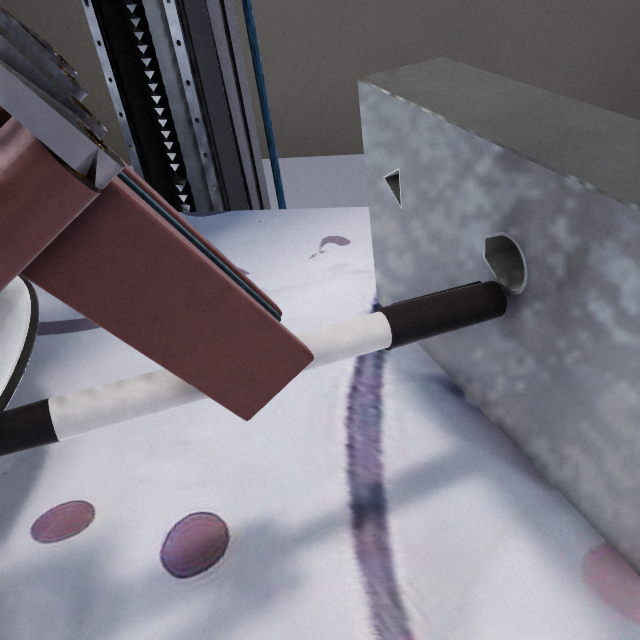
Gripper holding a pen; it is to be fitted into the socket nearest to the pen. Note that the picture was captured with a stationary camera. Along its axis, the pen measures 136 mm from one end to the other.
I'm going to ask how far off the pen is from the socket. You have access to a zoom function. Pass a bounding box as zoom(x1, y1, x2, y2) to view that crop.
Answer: zoom(360, 170, 570, 380)
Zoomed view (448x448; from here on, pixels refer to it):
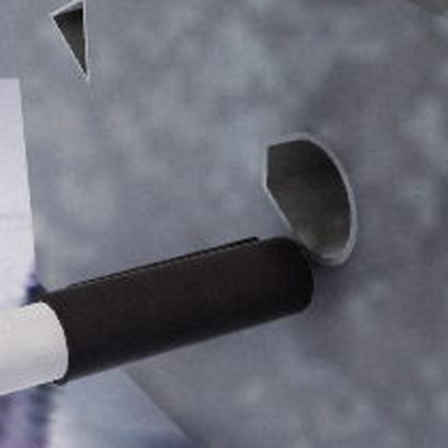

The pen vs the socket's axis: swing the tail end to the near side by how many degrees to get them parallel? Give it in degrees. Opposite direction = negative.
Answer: -4

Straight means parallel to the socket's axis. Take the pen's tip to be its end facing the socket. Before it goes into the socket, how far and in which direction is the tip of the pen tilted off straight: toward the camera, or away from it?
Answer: 4° away from the camera

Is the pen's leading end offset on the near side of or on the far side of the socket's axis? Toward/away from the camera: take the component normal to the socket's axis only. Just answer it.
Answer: far side

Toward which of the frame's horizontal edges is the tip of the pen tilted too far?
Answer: Toward the bottom edge

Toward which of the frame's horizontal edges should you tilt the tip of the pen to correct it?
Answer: Toward the top edge

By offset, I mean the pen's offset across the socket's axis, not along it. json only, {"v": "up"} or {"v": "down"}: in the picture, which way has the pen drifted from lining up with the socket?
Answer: {"v": "down"}

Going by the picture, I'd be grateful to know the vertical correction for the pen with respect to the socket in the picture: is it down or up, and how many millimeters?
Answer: Up, 7.9 mm
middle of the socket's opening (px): (307, 194)
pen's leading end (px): (288, 269)
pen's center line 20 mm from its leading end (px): (149, 307)
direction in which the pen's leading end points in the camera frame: [0.92, -0.24, 0.31]
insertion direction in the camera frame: [0.92, -0.31, 0.24]
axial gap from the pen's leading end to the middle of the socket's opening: 2.0 mm
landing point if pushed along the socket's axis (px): (301, 264)
